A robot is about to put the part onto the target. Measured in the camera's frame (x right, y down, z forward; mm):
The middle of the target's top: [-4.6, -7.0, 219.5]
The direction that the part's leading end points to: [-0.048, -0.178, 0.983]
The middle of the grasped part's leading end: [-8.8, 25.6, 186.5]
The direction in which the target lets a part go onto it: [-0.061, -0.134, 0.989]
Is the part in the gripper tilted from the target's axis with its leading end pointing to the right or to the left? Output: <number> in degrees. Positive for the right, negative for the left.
+1
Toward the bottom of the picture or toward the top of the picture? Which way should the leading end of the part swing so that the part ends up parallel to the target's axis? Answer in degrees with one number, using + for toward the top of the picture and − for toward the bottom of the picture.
-3
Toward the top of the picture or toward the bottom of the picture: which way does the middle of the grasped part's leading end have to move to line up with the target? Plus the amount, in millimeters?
up, 27.9 mm
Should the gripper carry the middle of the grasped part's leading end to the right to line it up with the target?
yes
